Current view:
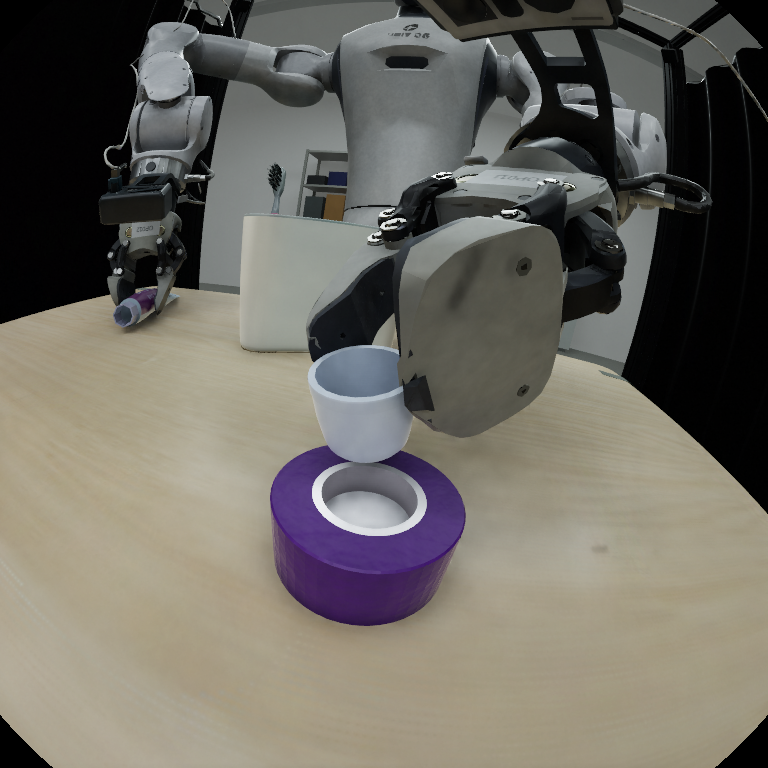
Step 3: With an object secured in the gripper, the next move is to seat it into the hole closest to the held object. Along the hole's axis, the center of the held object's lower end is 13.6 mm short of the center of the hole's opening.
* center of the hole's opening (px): x=370, y=494
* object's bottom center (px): x=367, y=435
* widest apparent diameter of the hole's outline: 97 px
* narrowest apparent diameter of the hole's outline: 61 px
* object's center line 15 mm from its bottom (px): x=364, y=394
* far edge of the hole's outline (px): x=373, y=466
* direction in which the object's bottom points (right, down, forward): [0.02, 0.84, 0.54]
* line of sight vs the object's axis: 49 degrees
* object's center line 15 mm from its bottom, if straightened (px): x=374, y=389
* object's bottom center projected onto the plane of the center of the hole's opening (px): x=361, y=471

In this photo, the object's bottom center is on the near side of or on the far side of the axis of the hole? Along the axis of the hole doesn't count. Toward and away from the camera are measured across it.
far side

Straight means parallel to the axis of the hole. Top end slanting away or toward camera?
toward

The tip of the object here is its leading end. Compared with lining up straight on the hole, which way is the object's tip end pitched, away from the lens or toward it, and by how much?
Away from the lens, 12°
